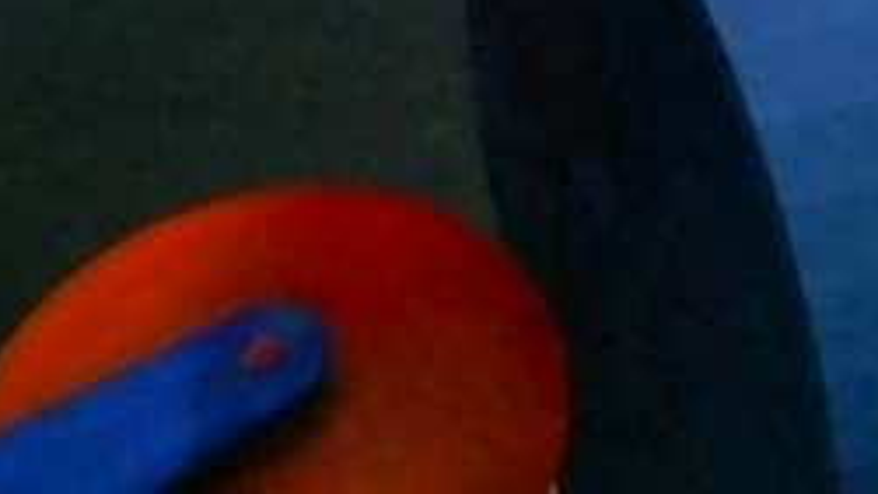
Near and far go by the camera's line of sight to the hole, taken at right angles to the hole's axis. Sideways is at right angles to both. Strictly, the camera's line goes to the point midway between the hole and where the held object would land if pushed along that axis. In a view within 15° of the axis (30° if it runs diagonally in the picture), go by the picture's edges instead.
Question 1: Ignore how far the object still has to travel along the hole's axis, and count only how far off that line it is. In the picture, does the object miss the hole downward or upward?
It misses downward in the picture.
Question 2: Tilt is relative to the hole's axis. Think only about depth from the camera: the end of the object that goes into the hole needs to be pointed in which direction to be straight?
Toward the camera
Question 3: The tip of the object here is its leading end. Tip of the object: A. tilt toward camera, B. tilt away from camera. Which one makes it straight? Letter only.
A
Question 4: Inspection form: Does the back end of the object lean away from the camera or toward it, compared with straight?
The back end leans 4.3° toward the camera.
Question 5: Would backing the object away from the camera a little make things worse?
Yes
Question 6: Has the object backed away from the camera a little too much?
Yes
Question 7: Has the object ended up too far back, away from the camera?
Yes
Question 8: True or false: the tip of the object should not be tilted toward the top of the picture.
True
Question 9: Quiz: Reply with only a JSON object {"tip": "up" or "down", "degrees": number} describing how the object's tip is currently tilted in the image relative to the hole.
{"tip": "up", "degrees": 6.0}
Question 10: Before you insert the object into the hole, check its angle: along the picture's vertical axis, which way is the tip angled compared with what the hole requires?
Up
